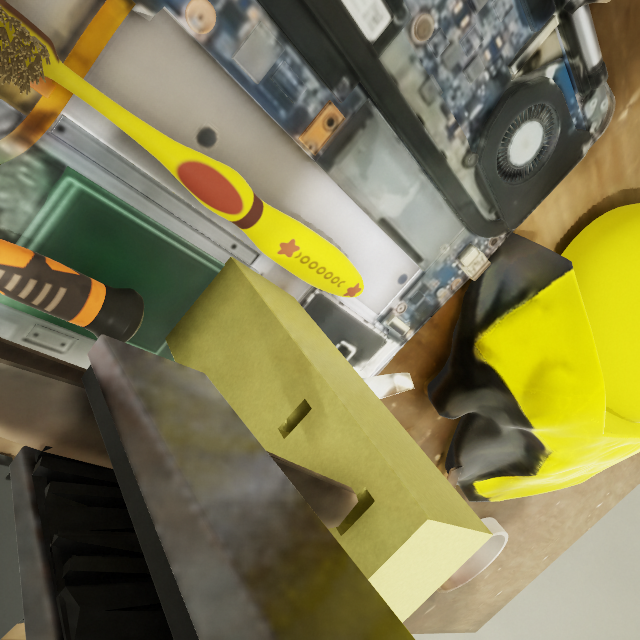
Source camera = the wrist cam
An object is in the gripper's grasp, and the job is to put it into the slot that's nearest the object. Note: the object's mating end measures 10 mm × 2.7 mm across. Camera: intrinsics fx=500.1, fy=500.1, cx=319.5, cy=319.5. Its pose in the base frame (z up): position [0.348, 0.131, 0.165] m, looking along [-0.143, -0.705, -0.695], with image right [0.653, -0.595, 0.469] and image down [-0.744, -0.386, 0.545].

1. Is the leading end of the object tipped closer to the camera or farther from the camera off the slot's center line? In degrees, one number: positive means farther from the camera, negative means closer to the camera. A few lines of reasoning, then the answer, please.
If it were straight, the object would be seen about 34° from end-on
It's seen about 42° from end-on
Its rear end leans 42 - 34 = 8° farther from the camera, so its leading end points closer to the camera
Final answer: -8
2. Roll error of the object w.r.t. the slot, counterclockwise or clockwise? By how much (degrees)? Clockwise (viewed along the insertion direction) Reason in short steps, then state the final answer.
Across its leading end, its midline runs from (333, 526) to (358, 495)
Matched to the slot, that would run from (333, 524) to (359, 496)
So it's rolled about 5° counterclockwise
Final answer: counterclockwise, 5°
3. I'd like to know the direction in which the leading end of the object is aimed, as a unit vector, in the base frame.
[0.02, -0.99, 0.16]
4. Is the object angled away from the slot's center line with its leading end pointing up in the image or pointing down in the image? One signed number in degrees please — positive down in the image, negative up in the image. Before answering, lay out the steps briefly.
Leading end at (346, 510)
50 mm back along its center line: (148, 440)
If it were straight, that would be at (161, 471)
The difference has a component of 29.1 px up in the image
At about 6.75 px/mm, that's 29.1 / 6.75 = 4.3 mm
Its rear end leans asin(4.3 / 50) = 5° that way, so its leading end points down in the image
Final answer: 5
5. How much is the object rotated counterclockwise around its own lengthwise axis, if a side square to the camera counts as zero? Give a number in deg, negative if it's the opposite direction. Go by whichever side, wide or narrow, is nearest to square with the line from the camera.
-30
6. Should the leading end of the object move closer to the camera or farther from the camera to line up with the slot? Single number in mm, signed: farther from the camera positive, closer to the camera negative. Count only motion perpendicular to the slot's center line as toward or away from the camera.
0.6
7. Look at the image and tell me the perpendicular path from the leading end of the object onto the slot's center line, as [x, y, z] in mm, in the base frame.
[-0.3, 0.0, -0.5]
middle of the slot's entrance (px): (353, 511)
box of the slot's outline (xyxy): [332, 486, 375, 536]
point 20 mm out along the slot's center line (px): (298, 499)
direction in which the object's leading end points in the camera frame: [0.67, 0.45, 0.59]
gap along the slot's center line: 3.7 mm
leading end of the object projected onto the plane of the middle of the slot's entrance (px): (355, 512)
